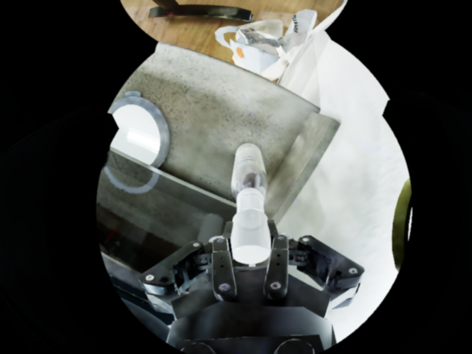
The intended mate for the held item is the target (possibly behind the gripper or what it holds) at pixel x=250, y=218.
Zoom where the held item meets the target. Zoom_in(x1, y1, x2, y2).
zoom_in(190, 190, 290, 290)
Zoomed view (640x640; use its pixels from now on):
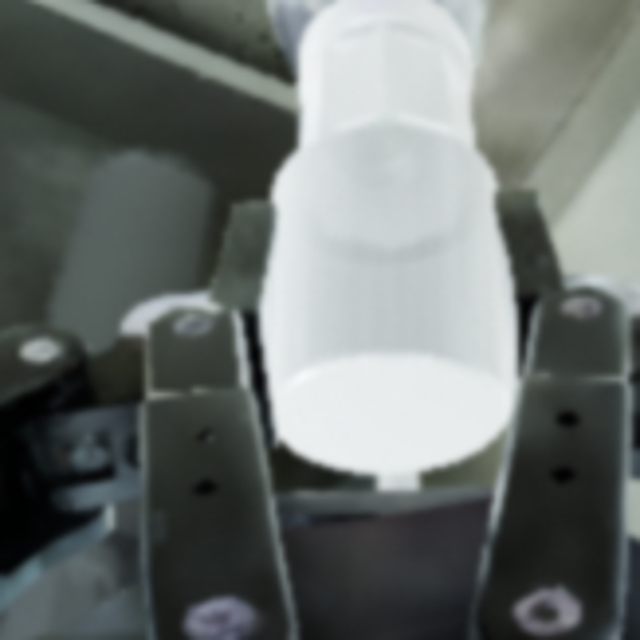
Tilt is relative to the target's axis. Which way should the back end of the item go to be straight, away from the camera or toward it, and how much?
Toward the camera, 10 degrees.
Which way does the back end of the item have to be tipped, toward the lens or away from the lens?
Toward the lens
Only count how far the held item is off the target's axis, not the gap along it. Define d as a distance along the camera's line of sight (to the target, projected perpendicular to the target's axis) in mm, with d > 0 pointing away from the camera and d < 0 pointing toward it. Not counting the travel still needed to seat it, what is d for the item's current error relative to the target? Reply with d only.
-1.6
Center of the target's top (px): (387, 183)
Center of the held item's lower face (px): (384, 200)
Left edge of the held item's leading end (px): (272, 203)
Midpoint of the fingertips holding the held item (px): (388, 254)
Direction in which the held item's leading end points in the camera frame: [0.03, -0.57, 0.82]
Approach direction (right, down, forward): [0.05, -0.42, 0.90]
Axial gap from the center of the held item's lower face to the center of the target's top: 6.6 mm
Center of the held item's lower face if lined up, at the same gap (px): (388, 208)
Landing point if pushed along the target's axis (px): (384, 175)
